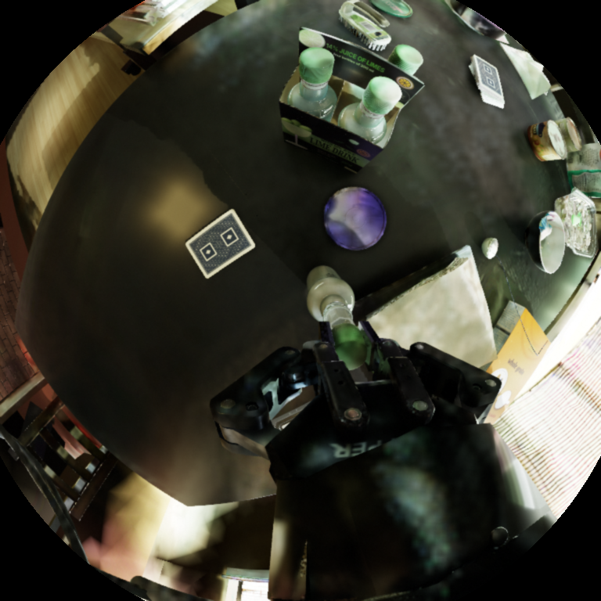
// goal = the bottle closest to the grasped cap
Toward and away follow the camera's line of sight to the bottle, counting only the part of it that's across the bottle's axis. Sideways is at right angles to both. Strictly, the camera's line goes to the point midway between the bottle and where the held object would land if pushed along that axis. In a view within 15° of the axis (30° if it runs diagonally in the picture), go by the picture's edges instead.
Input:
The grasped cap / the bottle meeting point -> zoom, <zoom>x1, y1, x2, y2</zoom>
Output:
<zoom>300, 280, 400, 380</zoom>
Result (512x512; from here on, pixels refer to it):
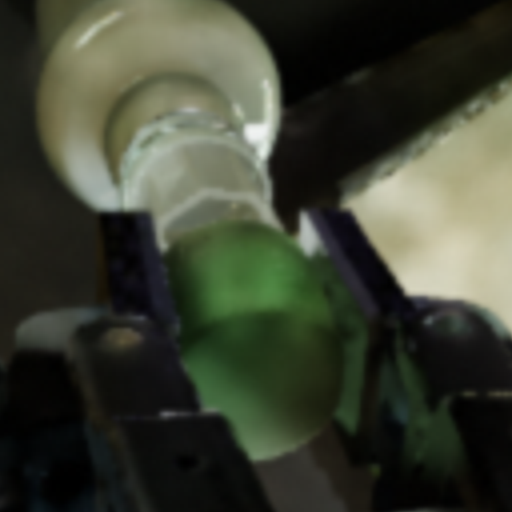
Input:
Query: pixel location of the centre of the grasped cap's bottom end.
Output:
(229, 294)
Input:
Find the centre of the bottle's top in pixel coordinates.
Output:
(217, 252)
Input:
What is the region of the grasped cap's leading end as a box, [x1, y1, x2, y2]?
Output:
[143, 218, 314, 364]
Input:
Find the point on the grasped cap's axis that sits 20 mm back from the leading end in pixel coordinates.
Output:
(251, 378)
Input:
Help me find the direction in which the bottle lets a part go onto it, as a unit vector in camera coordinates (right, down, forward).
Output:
[0.00, -0.31, 0.95]
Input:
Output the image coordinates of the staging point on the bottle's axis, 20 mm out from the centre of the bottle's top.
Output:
(242, 316)
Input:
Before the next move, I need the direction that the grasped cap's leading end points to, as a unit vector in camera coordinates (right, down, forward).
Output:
[0.02, -0.41, 0.91]
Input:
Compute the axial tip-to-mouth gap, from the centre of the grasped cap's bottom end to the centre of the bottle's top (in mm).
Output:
4.6 mm
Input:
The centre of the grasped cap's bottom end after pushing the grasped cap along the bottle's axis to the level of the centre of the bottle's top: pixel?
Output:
(224, 280)
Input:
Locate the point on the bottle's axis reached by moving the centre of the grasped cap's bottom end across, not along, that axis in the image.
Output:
(222, 265)
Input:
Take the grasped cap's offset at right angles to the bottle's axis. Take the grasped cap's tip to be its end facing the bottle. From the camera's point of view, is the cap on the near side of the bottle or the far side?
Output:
The far side.
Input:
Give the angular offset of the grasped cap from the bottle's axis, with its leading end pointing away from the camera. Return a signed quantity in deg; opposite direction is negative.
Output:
-5
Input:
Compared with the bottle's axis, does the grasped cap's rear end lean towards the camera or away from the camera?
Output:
away
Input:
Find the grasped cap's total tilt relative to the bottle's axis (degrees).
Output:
6 deg
